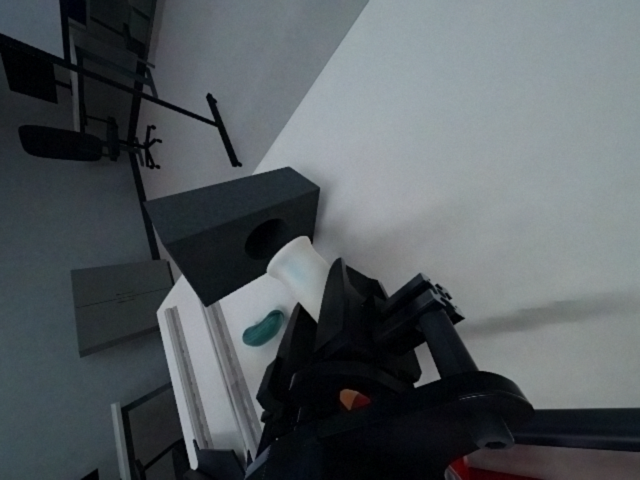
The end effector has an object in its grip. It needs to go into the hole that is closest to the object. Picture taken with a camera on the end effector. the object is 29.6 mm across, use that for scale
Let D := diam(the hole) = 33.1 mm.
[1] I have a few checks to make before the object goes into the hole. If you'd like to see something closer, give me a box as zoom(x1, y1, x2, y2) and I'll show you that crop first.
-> zoom(210, 170, 360, 320)
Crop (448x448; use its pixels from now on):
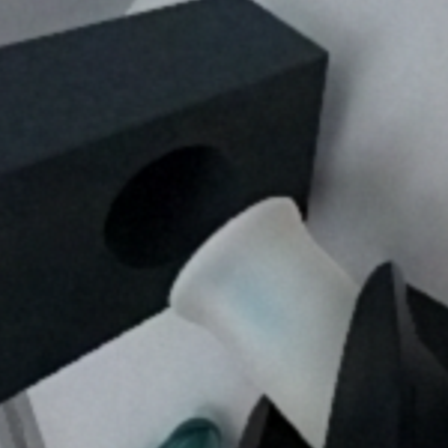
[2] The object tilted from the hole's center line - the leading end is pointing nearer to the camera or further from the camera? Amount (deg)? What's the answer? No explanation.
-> 13° nearer
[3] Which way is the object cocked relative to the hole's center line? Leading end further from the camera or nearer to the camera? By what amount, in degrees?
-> 13° nearer
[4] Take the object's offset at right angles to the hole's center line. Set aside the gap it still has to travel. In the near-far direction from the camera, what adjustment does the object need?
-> Move it farther from the camera.
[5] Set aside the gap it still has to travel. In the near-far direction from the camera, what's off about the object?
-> It's too near the camera.
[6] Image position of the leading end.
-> (232,253)
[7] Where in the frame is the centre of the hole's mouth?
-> (176,209)
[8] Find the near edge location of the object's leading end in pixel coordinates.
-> (213,232)
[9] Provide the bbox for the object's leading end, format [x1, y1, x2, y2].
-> [166, 194, 291, 309]
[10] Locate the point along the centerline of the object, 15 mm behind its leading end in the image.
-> (286,311)
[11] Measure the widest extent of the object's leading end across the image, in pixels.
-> 162
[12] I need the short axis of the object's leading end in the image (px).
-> 50
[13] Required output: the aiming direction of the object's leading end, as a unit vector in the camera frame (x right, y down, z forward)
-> [-0.69, -0.68, 0.25]
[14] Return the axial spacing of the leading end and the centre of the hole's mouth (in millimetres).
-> 23.5
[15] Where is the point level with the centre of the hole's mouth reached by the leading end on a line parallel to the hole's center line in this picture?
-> (165,182)
